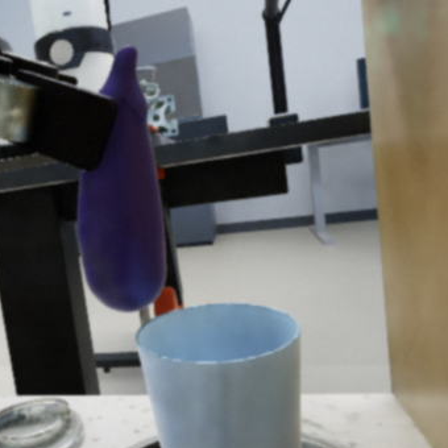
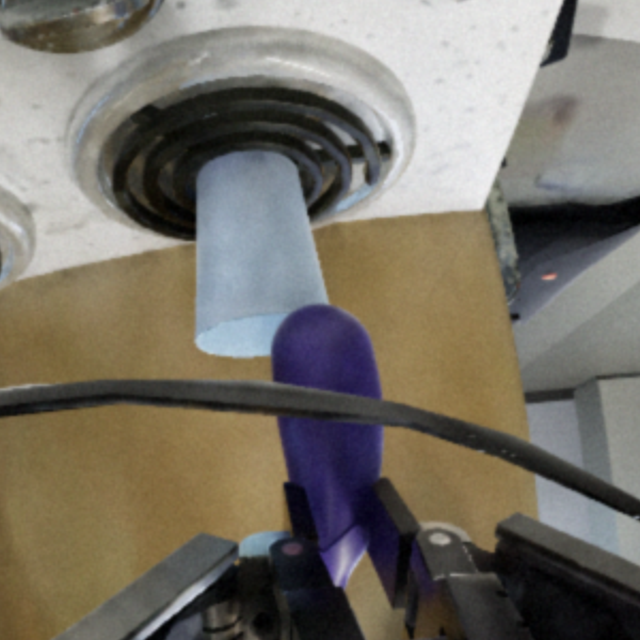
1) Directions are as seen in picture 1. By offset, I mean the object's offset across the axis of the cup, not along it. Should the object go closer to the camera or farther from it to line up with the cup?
Closer
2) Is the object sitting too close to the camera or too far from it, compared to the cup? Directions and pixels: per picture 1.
Too far
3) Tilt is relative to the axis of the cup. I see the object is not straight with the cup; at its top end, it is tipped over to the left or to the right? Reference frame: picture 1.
It is tipped to the right.
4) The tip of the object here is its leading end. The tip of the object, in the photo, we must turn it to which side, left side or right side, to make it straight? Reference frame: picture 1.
right
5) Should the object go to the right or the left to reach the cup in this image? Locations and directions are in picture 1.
The right
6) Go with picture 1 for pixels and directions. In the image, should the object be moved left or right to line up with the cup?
Right
